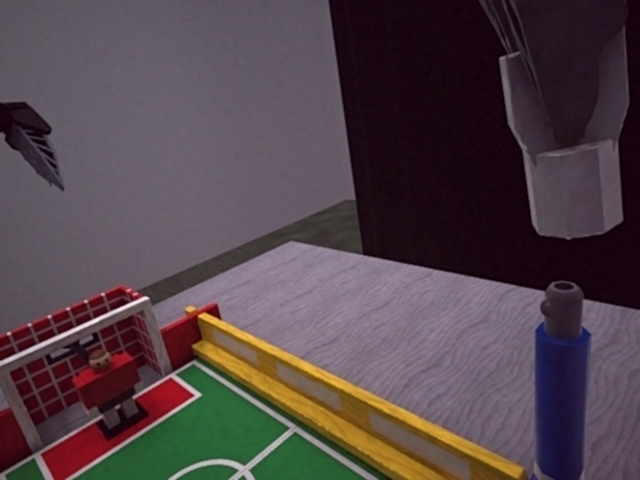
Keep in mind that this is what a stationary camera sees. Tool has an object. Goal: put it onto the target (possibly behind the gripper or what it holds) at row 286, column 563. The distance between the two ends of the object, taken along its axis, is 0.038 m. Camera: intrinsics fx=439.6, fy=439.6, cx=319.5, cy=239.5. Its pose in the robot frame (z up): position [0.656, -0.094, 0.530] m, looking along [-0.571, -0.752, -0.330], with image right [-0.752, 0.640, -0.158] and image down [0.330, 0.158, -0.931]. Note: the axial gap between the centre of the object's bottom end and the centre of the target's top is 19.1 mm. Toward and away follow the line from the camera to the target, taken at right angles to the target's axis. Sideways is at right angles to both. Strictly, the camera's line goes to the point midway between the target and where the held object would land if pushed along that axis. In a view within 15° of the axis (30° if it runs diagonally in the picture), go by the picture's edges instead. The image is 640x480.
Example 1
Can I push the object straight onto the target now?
No. Tilt the object's top 6° right, pivoting on its lower end. Move the object 1.9 mm left and 7.1 mm away from the camera. Then slide it straight on.
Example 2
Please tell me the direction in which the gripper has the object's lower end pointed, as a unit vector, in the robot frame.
[-0.07, 0.09, -0.99]
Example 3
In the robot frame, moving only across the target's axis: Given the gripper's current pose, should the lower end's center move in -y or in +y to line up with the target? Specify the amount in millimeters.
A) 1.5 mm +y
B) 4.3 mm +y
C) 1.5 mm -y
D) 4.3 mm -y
D
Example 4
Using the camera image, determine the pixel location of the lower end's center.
(575, 223)
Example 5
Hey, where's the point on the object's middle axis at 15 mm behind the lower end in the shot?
(568, 157)
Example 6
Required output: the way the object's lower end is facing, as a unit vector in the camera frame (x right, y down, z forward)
[0.27, 0.91, 0.30]
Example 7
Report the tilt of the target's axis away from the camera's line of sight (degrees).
63°
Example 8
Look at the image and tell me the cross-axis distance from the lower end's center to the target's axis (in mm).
7.3 mm
